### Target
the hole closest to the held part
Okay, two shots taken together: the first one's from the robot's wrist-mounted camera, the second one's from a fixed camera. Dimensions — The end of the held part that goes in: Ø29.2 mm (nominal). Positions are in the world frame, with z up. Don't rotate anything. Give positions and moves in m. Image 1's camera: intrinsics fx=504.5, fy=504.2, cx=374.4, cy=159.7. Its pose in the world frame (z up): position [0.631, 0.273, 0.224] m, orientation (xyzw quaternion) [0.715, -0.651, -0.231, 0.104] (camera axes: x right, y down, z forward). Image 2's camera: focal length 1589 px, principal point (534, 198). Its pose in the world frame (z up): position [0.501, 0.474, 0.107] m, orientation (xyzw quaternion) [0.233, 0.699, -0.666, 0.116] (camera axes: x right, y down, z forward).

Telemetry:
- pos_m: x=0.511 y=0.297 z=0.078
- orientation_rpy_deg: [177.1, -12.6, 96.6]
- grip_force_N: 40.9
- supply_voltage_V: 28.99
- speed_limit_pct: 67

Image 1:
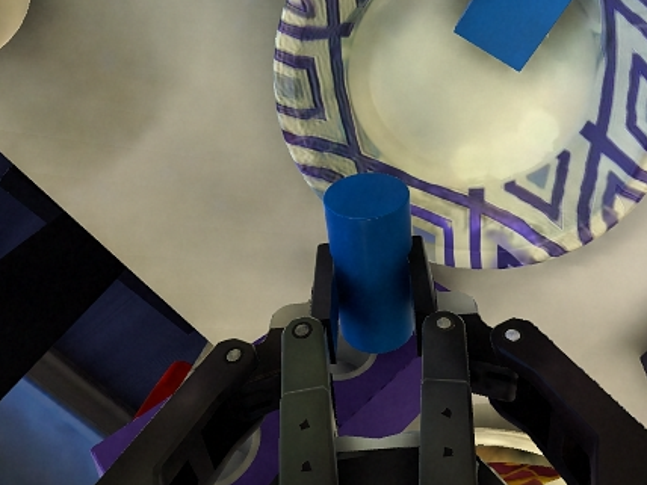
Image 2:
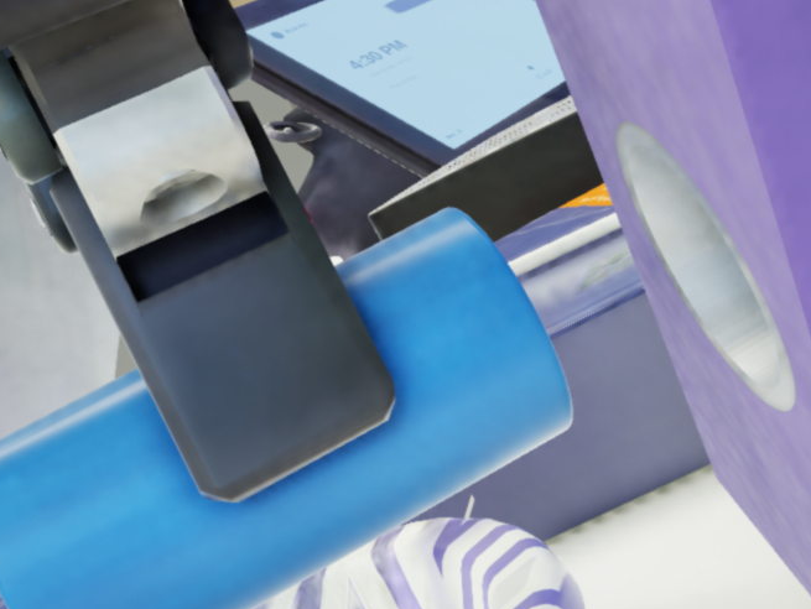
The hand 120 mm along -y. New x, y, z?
x=0.511 y=0.177 z=0.078
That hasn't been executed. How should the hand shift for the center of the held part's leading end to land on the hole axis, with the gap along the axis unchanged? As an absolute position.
x=0.511 y=0.314 z=0.075
